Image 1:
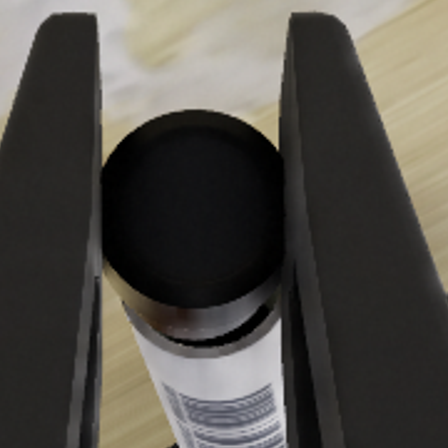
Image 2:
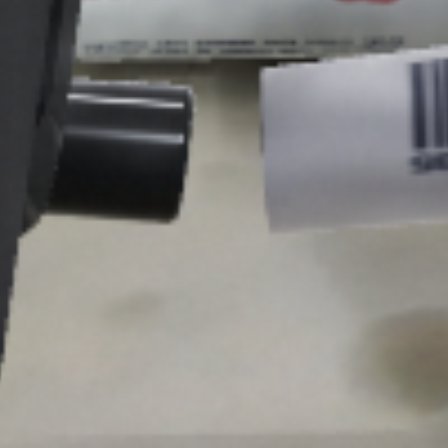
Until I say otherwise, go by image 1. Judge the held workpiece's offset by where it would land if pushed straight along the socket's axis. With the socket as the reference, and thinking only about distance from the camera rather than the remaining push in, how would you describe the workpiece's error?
Closer to the camera than the target
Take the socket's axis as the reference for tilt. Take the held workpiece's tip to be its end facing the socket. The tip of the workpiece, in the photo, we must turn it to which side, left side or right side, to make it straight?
right
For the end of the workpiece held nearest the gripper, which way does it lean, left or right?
right
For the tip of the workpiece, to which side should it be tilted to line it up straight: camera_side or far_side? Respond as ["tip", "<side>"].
["tip", "camera_side"]
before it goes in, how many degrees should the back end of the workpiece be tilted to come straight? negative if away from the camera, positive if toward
-12.7°
